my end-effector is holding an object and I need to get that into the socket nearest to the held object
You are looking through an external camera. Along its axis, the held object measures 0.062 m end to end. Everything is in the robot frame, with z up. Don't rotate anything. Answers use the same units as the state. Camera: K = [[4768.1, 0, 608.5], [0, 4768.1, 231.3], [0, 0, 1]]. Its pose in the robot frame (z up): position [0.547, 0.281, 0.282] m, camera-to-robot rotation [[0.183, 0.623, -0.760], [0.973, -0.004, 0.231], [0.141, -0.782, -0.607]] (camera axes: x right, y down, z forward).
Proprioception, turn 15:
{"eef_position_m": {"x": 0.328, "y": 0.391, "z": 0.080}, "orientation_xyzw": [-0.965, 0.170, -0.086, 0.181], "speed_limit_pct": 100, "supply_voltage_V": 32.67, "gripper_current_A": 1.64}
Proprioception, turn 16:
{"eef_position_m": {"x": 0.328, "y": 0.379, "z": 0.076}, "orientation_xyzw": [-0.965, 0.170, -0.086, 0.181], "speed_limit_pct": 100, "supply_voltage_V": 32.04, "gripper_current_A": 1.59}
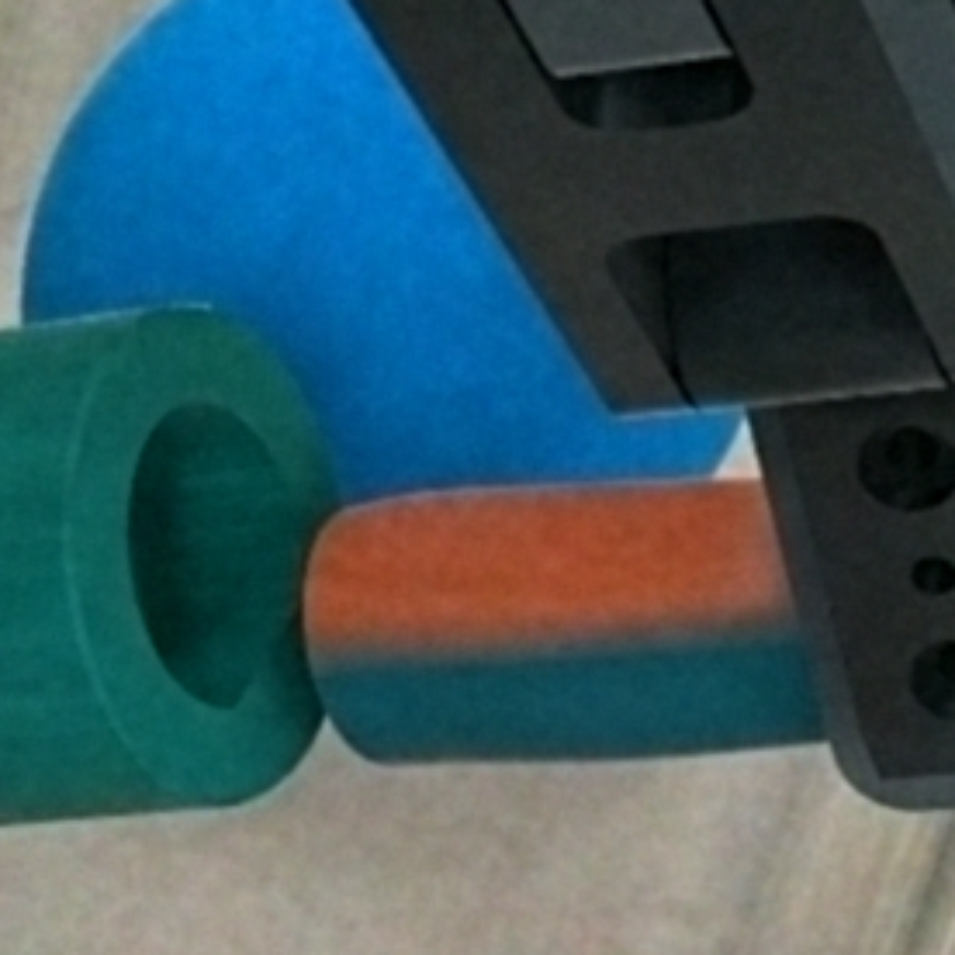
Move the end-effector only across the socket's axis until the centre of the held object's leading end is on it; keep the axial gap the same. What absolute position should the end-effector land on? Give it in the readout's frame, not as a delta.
{"x": 0.331, "y": 0.369, "z": 0.087}
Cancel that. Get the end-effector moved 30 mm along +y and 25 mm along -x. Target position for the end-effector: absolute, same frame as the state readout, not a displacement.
{"x": 0.303, "y": 0.409, "z": 0.076}
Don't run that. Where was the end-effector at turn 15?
{"x": 0.328, "y": 0.391, "z": 0.080}
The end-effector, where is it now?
{"x": 0.328, "y": 0.379, "z": 0.076}
